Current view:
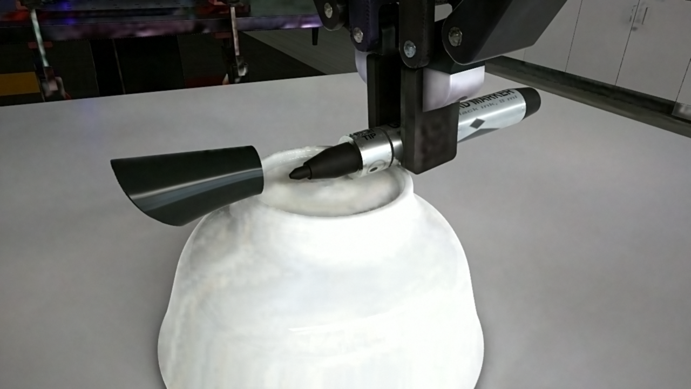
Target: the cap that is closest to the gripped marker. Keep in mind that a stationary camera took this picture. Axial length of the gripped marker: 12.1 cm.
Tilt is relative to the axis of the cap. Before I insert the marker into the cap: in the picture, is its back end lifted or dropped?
Lifted
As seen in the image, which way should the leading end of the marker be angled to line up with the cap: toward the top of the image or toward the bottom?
top
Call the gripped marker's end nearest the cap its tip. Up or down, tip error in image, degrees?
Down 6.3°
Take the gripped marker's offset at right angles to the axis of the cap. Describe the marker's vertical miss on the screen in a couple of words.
Too far down
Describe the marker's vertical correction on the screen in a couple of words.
Move it up
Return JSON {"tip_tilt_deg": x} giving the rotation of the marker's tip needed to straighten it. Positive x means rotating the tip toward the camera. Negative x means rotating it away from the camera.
{"tip_tilt_deg": -2.7}
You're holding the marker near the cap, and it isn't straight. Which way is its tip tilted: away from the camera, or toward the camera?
toward
